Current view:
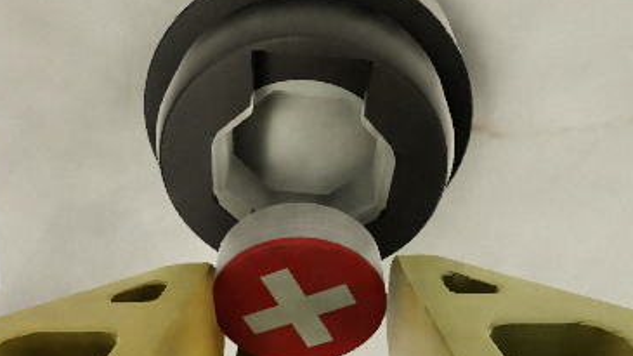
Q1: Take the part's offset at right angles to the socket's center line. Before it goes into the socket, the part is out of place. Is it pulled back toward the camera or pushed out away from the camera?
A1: Pushed out
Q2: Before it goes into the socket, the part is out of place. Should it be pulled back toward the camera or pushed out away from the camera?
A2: Pulled back
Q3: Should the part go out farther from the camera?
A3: No
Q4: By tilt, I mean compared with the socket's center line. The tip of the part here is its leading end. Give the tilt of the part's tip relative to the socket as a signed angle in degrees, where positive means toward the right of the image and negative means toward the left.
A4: -3°
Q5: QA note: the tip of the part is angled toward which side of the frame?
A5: Left
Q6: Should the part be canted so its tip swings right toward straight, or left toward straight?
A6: Right
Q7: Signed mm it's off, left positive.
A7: -1 mm
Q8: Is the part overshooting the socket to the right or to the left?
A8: right
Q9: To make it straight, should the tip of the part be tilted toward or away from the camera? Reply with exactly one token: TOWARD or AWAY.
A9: TOWARD
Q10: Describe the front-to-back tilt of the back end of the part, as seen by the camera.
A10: Leaning toward the camera
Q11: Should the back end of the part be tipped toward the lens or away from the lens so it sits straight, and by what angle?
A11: Away from the lens, 2°
